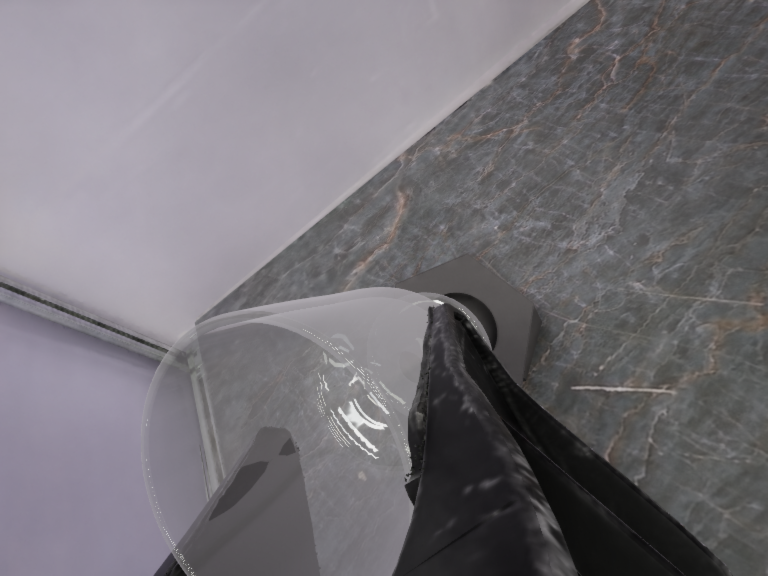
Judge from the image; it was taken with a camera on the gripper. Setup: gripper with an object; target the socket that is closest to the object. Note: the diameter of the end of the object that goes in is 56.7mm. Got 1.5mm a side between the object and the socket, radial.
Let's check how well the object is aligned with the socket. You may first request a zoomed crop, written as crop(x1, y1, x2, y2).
crop(210, 160, 600, 550)
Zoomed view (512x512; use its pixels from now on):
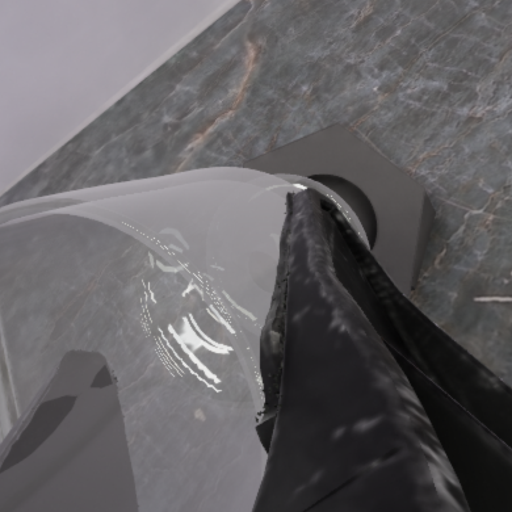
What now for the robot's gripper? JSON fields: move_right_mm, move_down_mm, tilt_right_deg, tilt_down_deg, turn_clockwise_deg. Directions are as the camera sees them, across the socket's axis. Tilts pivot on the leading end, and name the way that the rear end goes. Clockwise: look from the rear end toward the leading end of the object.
{"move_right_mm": -5.4, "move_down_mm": 4.0, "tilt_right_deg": 7, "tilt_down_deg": -4, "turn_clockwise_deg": 0}
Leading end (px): (286, 258)
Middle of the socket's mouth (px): (323, 226)
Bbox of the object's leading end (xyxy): [210, 174, 371, 340]
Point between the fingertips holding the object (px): (162, 281)
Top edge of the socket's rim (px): (323, 174)
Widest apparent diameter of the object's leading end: 172 px
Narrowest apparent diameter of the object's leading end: 156 px
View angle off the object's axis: 22°
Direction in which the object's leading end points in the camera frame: [0.39, -0.07, 0.92]
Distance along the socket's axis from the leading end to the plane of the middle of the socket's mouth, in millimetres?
Can't tell exactly from nearly end-on: about 137 to 171 mm. A look from the side would settle it.
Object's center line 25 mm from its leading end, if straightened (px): (270, 271)
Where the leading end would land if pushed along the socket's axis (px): (332, 219)
